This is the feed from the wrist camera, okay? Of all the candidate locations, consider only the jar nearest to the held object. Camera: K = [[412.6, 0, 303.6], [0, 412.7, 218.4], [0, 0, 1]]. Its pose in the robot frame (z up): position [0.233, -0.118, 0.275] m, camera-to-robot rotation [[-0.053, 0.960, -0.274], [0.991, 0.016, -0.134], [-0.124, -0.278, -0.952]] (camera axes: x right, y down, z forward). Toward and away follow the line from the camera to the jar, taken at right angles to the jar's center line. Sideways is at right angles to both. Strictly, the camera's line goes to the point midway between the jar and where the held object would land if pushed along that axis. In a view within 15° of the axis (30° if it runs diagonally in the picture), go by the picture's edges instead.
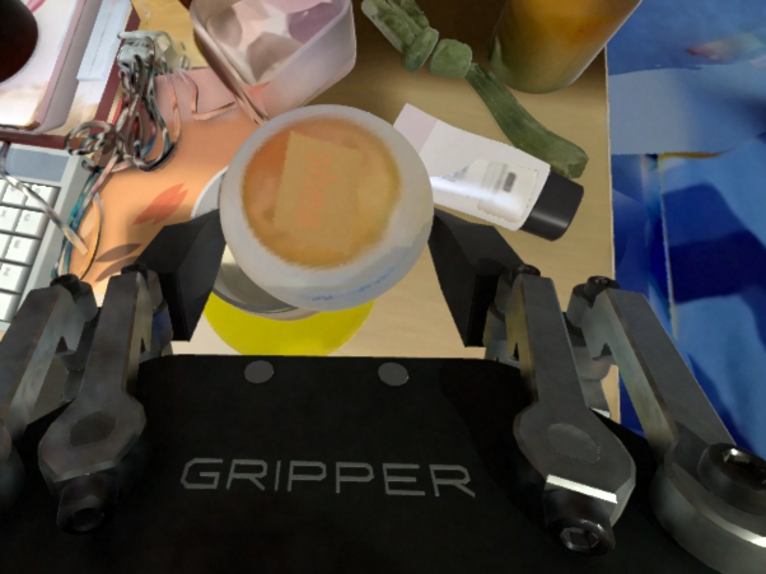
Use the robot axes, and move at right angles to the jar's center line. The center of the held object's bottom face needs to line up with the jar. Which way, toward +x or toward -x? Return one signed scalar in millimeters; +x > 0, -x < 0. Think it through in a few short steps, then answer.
Move to the right ≈ -21.4 mm, along [-0.50, 0.87, 0.00]
Move away from the viewer ≈ 7.5 mm, along [-0.87, -0.50, 0.00]
x: -21.4 × -0.5 + 7.5 × -0.87 = 4.2 mm
Answer: +4.2

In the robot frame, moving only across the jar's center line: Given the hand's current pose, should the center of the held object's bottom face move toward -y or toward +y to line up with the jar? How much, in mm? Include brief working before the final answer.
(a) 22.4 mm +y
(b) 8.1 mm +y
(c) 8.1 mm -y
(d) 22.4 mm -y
Move to the right ≈ -21.4 mm, along [-0.50, 0.87, 0.00]
Move away from the viewer ≈ 7.5 mm, along [-0.87, -0.50, 0.00]
y: -21.4 × 0.87 + 7.5 × -0.5 = -22.4 mm
Answer: d

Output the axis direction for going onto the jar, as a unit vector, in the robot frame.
[0.00, 0.00, -1.00]

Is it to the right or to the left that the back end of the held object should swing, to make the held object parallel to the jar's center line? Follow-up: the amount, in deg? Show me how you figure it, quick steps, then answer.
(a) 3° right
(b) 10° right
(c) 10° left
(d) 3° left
Leading end at [325, 212]
10 mm back along its center line: [325, 203]
If it were straight, that would be at [323, 203]
The difference has a component of 1.8 px to the right
At about 3.0 px/mm, that's 1.8 / 3.0 = 0.6 mm
Its back end leans asin(0.6 / 10) = 3° that way, so its leading end points to the left
Answer: d

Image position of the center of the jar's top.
[266, 227]

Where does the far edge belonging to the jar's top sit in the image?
[234, 161]

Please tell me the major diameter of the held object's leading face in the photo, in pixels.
194

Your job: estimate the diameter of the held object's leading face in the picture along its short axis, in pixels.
185

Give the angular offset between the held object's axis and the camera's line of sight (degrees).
16

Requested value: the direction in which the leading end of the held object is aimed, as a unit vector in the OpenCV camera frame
[0.05, 0.27, 0.96]

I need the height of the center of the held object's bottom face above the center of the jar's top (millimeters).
6.5

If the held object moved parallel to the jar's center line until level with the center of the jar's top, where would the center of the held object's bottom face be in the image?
[326, 217]

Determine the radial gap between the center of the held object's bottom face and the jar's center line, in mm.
22.7
